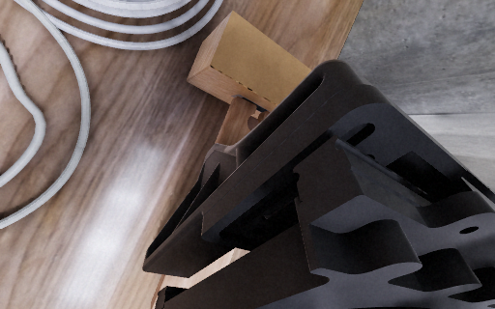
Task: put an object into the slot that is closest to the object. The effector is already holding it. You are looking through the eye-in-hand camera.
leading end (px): [259, 108]
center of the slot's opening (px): [262, 110]
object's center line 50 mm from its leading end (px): [233, 174]
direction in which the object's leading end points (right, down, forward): [0.36, -0.93, 0.07]
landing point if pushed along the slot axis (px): [260, 106]
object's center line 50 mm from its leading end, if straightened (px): [232, 173]
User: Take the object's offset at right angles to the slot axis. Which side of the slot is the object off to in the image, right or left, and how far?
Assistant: Left, 2.5 mm
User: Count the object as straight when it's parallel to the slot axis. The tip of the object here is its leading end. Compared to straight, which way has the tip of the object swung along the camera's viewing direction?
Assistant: Away from the camera
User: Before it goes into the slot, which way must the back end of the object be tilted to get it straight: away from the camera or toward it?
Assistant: The back end must be tilted 2° away from the camera.
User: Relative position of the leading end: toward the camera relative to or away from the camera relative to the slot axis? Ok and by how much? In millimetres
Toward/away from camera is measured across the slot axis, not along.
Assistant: Can't tell exactly from this view: probably between 17.0 mm toward and 3.0 mm toward. I'd look again from closer, or from another side.
